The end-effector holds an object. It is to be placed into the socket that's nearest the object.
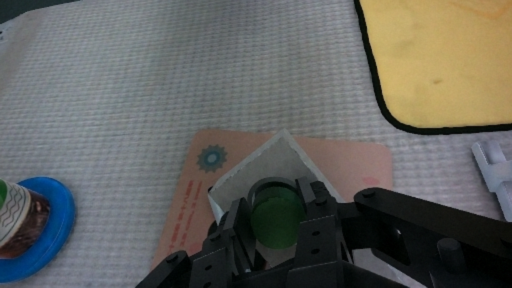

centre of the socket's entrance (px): (277, 205)
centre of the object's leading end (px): (277, 210)
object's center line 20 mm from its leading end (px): (278, 226)
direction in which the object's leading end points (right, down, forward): [0.05, -0.18, 0.98]
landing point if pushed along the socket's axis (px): (277, 208)

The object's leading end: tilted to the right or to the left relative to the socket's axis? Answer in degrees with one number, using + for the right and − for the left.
-4
